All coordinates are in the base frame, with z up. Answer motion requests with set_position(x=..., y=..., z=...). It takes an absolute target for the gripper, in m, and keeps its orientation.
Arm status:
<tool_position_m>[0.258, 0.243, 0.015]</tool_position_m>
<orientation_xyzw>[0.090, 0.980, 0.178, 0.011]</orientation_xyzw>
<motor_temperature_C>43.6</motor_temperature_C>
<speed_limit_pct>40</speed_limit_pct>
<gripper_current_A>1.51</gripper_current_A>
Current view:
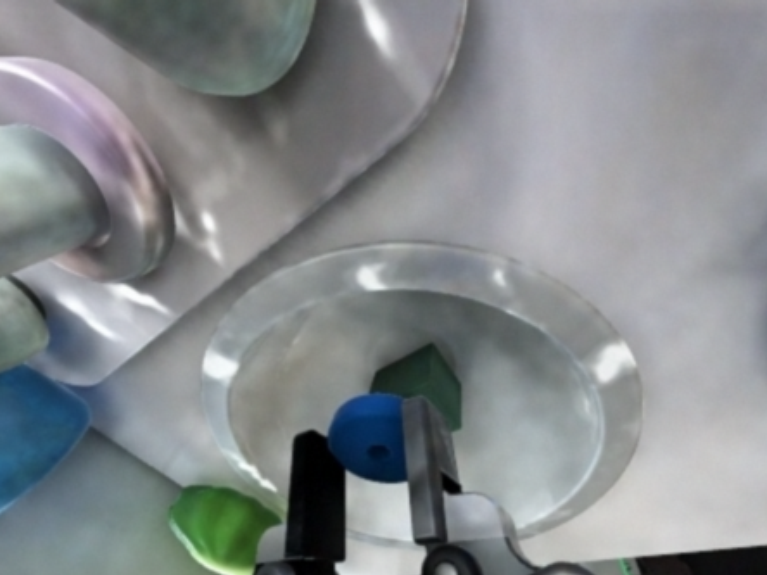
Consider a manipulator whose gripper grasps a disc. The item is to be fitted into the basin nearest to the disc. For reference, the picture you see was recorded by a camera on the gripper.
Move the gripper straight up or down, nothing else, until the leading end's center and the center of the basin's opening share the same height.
set_position(x=0.258, y=0.243, z=0.006)
